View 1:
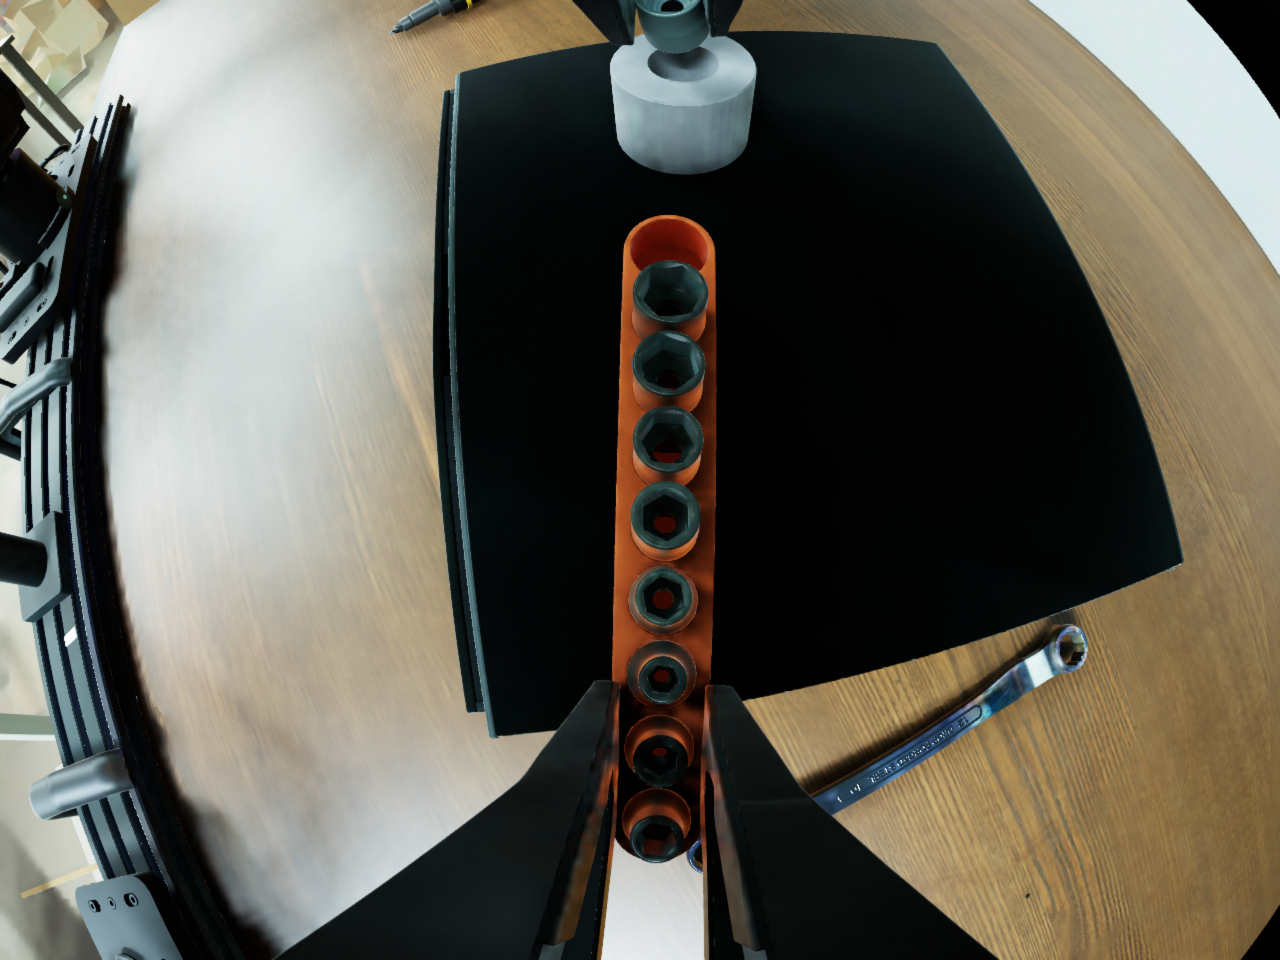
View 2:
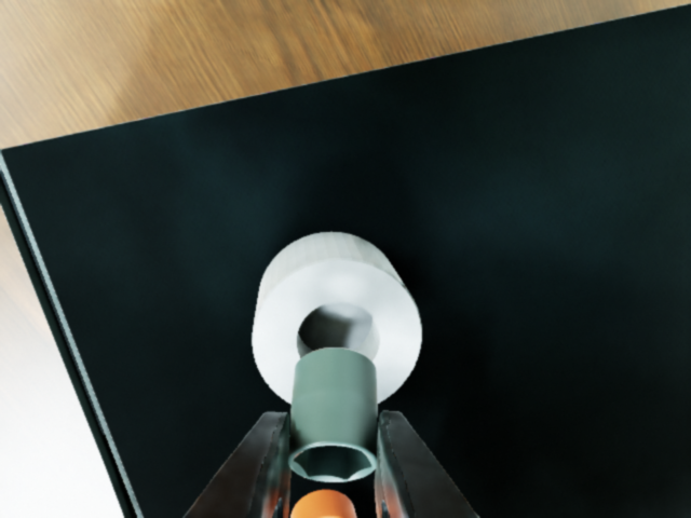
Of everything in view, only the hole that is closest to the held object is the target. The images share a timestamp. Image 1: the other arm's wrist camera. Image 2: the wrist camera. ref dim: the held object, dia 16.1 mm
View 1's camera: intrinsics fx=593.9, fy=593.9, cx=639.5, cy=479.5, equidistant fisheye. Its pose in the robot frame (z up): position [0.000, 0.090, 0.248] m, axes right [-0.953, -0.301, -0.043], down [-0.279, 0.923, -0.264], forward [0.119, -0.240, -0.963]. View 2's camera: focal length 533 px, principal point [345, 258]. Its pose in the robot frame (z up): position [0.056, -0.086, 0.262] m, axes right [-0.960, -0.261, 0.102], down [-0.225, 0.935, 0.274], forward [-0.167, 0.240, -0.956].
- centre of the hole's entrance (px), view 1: [683, 62]
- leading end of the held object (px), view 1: [676, 27]
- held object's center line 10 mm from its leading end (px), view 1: [672, 7]
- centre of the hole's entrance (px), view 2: [338, 340]
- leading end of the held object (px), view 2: [335, 369]
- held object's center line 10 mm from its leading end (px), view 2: [334, 416]
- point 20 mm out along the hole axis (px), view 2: [348, 387]
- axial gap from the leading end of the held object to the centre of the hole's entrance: 12 mm
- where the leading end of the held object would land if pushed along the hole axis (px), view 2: [331, 344]
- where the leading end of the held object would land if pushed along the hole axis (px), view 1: [676, 63]
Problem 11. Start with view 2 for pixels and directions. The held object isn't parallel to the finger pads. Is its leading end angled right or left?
right
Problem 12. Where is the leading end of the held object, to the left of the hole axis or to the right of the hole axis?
left
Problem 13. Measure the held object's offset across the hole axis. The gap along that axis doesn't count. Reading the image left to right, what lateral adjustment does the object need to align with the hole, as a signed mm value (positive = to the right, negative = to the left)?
+2 mm
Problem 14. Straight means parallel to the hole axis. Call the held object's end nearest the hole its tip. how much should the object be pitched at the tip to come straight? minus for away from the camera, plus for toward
-29°
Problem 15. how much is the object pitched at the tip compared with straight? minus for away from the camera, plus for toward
+29°
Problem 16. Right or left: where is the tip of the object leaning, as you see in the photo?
right
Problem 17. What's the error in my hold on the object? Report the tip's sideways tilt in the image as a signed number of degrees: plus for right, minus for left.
11°
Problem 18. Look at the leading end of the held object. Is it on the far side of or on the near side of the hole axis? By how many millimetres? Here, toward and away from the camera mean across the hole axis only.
0 mm
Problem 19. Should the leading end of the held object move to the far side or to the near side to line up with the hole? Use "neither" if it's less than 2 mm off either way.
neither
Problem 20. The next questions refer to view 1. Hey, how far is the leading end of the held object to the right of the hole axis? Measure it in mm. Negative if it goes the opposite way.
-2
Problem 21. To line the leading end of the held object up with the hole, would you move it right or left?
right
